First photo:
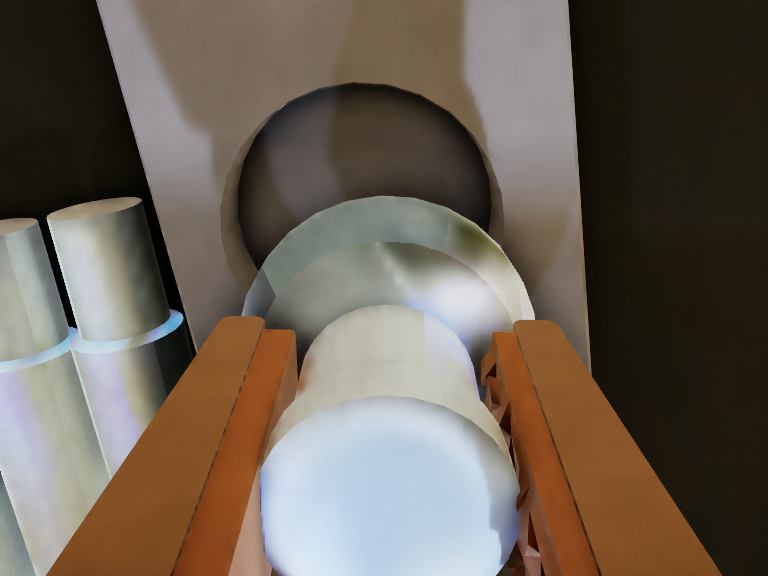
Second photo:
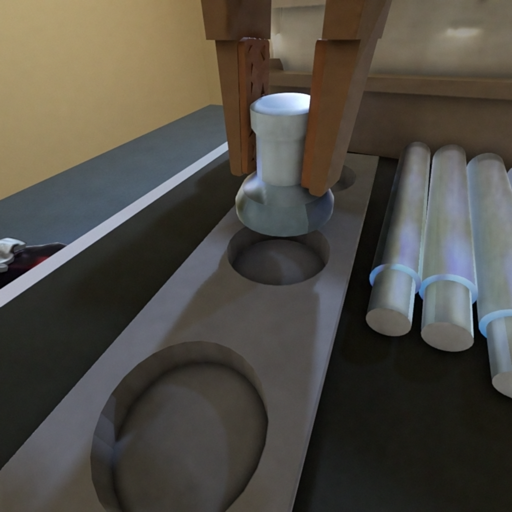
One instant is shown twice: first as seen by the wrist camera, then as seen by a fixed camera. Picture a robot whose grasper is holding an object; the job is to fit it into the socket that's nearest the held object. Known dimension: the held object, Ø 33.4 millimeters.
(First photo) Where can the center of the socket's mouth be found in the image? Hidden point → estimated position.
[362, 230]

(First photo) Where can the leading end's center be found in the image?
[387, 336]

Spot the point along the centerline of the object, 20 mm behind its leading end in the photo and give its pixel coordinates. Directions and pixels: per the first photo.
[387, 423]

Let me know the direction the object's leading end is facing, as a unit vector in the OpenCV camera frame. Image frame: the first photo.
[0.01, -0.32, 0.95]

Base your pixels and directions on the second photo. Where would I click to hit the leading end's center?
[283, 206]

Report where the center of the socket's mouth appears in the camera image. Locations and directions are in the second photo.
[277, 247]

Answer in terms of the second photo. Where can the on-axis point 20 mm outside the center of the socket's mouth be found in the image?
[277, 197]

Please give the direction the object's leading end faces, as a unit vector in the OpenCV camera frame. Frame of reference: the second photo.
[0.06, 0.73, 0.68]

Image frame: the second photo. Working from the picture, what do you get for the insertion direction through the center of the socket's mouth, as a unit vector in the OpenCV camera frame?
[0.05, 0.75, 0.66]

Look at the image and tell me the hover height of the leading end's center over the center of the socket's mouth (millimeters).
10.0

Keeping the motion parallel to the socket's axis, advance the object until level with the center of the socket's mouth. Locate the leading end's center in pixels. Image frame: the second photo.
[283, 229]

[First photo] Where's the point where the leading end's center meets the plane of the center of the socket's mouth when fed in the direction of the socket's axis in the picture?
[387, 305]

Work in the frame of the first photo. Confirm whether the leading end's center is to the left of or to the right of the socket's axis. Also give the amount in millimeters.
3.5 mm right

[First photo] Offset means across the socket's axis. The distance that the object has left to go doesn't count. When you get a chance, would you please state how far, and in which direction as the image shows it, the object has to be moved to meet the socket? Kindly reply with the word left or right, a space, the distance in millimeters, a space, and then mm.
left 3.5 mm

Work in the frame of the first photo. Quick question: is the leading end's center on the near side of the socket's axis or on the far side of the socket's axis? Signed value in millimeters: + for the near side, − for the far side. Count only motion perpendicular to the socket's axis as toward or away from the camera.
-10.1

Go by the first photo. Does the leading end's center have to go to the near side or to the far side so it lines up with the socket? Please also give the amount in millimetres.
10.1 mm to the near side

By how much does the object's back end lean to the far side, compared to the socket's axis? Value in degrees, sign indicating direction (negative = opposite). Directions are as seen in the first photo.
-1

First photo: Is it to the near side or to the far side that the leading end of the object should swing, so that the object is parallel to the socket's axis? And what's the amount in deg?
1° to the near side

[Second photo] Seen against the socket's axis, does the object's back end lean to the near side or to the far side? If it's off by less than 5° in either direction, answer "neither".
neither
